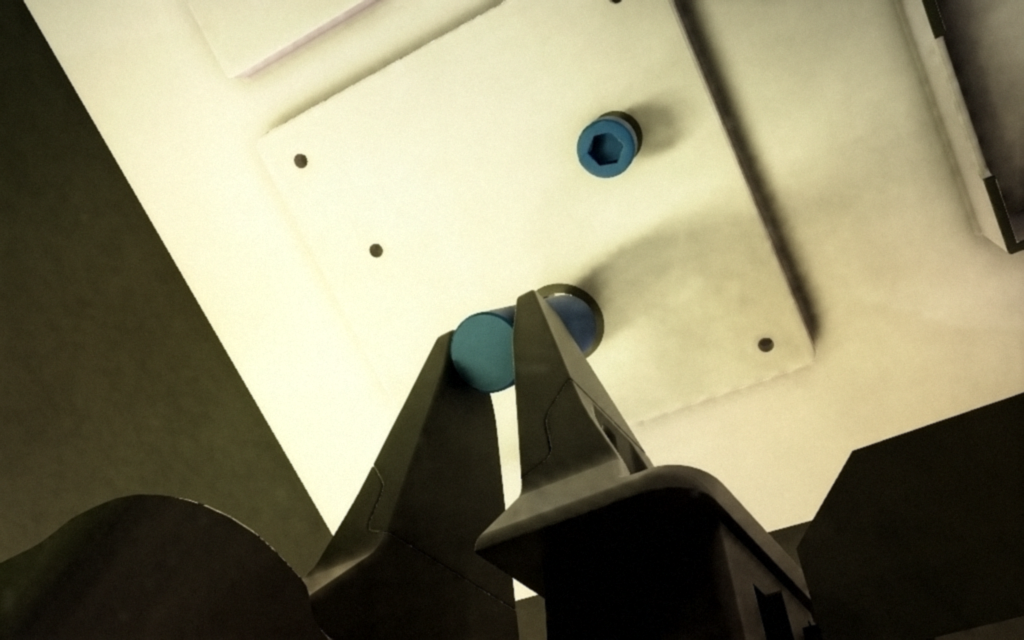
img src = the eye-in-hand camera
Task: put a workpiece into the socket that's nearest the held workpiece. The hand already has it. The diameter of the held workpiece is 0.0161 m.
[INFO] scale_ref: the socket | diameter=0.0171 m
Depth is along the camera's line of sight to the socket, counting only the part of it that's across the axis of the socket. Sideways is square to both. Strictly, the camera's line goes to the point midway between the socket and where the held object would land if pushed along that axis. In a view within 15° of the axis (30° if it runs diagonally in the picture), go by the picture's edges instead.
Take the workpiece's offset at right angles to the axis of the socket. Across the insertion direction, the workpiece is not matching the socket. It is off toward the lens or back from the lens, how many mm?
Toward the lens, 2.5 mm.

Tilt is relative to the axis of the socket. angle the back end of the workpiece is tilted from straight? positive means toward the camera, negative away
+7°

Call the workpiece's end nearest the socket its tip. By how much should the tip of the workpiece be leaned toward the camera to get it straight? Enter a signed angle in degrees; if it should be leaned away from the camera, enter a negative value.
7°

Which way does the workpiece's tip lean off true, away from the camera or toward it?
Away

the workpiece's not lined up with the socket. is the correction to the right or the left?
to the left

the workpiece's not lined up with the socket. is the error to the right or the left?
to the right

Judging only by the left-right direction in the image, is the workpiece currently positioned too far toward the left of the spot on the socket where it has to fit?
No

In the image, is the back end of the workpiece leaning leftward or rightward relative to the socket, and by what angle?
Leftward, 14°

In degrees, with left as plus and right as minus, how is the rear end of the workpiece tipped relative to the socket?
+14°
